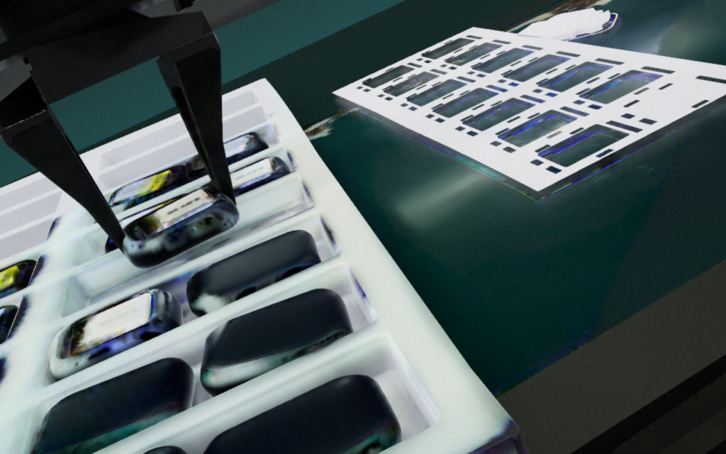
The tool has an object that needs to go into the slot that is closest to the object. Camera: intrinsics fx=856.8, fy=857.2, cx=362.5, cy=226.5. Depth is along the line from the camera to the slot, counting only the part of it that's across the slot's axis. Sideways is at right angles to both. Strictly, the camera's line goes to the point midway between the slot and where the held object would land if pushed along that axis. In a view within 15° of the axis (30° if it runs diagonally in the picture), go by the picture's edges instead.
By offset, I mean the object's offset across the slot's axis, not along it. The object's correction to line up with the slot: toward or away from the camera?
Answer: Away

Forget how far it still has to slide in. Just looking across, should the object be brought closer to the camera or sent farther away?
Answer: farther away
